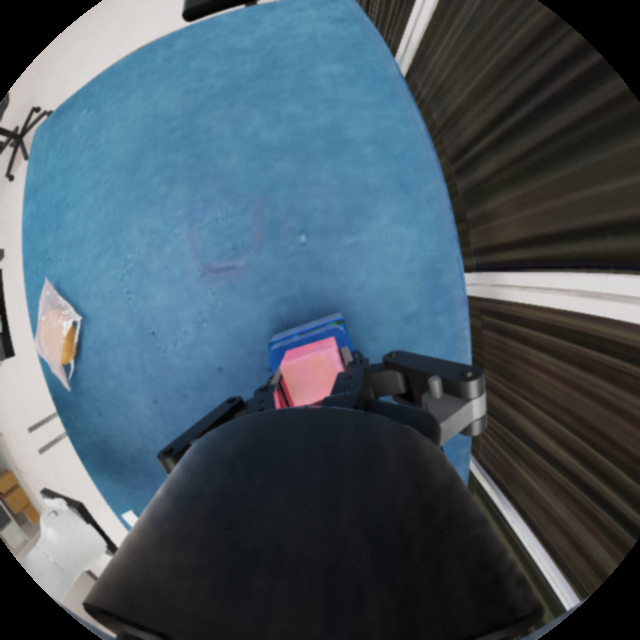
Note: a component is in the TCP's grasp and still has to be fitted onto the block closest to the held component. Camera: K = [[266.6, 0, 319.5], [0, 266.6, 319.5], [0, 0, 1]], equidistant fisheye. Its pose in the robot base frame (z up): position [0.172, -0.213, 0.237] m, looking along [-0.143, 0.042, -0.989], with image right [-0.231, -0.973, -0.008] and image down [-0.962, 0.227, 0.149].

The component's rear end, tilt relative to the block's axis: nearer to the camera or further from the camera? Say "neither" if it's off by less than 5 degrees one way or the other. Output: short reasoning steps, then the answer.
Leading end at (317, 366)
30 mm back along its center line: (317, 381)
If it were straight, that would be at (316, 381)
The difference has a component of 0.0 px further from the camera
At about 1.51 px/mm, that's 0.0 / 1.51 = 0.0 mm
Its rear end leans asin(0.0 / 30) = 0° that way
So: neither
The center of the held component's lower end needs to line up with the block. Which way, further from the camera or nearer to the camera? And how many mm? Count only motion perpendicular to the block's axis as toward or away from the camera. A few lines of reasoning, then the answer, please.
Leading end at (317, 366), block at (317, 376)
Gap along the axis ≈ 2.5 mm
Pushed straight on, it lands at (317, 365)
Its miss has a component of 11.3 px nearer to the camera
Scale that way ≈ 1.29 px/mm
Offset = 11.3 / 1.29 = 8.8 mm
So: further, 8.8 mm
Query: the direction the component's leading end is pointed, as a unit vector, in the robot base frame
[0.00, 0.01, -1.00]
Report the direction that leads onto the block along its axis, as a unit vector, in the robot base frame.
[0.00, 0.00, -1.00]
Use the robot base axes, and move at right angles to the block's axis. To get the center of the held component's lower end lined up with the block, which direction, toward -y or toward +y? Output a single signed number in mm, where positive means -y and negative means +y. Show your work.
Move to the right ≈ 0.2 mm, along [-0.28, -0.96, 0.00]
Move further from the camera ≈ 8.8 mm, along [-0.96, 0.28, 0.00]
y: 0.2 × -0.96 + 8.8 × 0.28 = 2.3 mm
So: -2.3
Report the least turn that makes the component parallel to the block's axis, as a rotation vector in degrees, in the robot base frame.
[-1, 0, 0]
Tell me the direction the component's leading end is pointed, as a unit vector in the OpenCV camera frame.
[0.00, -0.15, 0.99]
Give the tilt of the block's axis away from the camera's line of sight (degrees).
21 degrees
